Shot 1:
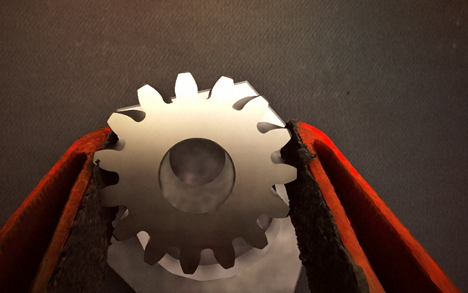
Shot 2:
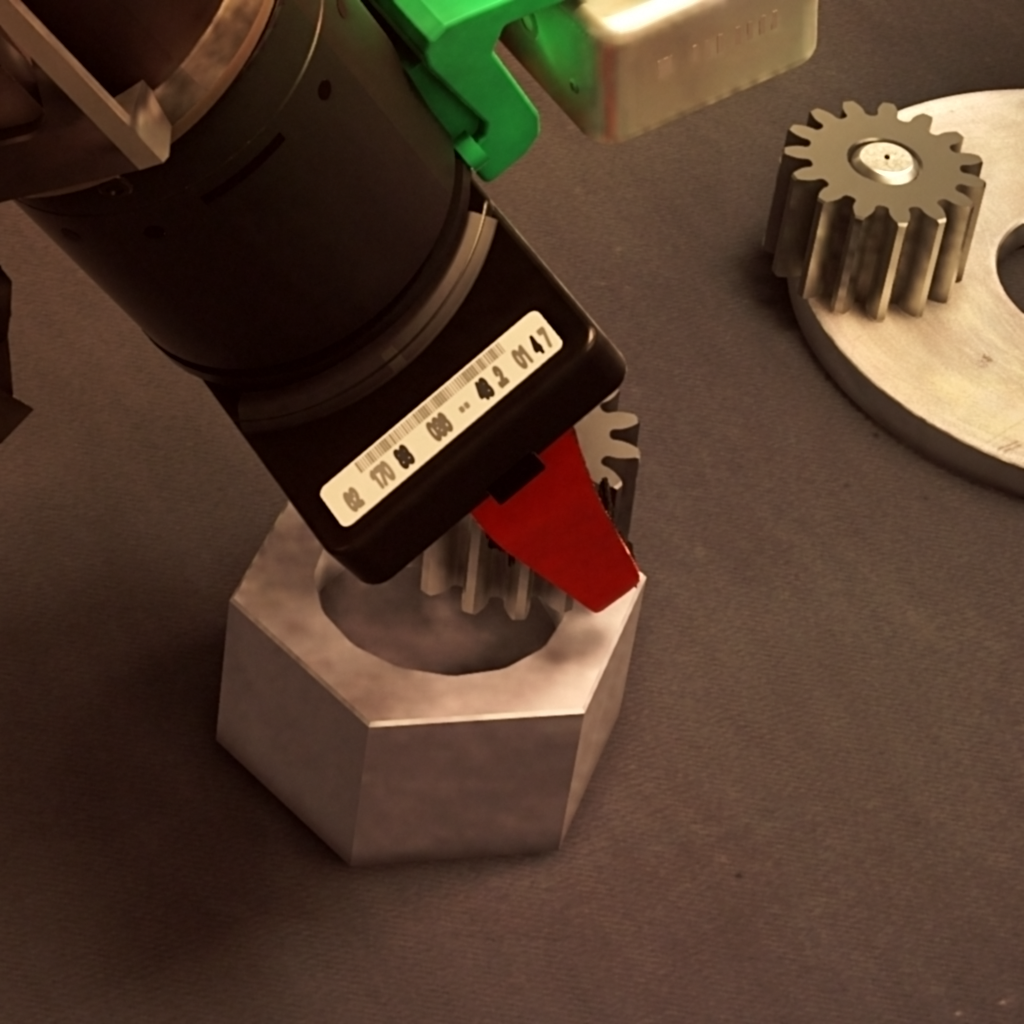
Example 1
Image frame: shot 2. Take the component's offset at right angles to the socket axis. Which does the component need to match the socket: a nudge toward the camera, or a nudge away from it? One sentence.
It needs a nudge toward the camera.

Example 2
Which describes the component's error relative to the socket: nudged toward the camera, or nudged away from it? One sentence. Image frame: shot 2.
It's nudged away from the camera.

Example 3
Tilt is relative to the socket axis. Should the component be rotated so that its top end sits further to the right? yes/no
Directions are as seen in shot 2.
yes

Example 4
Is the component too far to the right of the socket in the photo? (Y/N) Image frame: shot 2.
Y

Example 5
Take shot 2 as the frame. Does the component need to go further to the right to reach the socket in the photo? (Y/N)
N

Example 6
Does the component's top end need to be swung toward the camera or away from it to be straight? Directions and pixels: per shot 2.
The top end needs to be swung away from the camera.
